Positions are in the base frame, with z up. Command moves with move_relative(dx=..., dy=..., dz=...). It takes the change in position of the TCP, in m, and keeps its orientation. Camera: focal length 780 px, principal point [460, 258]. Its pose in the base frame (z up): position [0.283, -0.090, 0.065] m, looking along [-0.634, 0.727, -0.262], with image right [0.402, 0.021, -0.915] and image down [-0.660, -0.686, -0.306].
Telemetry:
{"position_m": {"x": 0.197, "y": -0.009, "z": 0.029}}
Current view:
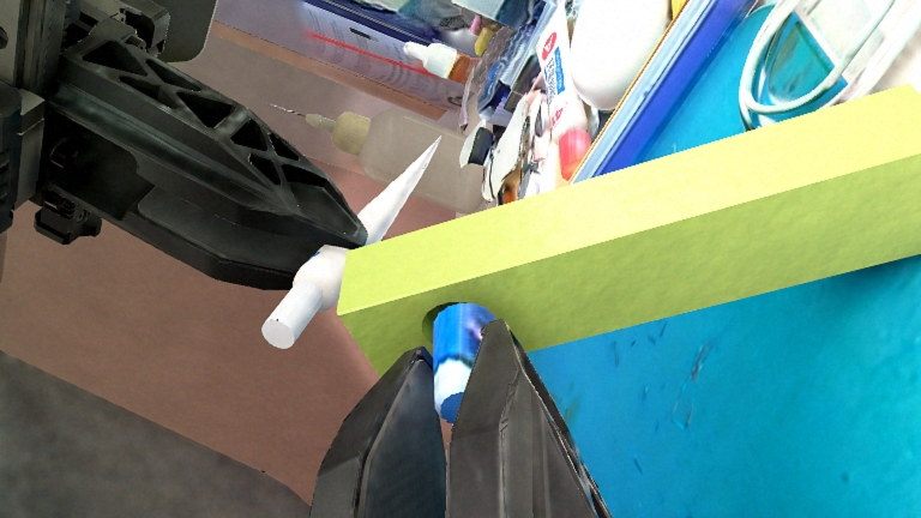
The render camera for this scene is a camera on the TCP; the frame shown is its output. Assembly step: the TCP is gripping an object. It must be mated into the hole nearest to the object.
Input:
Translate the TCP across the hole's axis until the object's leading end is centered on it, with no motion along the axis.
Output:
move_relative(dx=-0.006, dy=0.000, dz=-0.001)
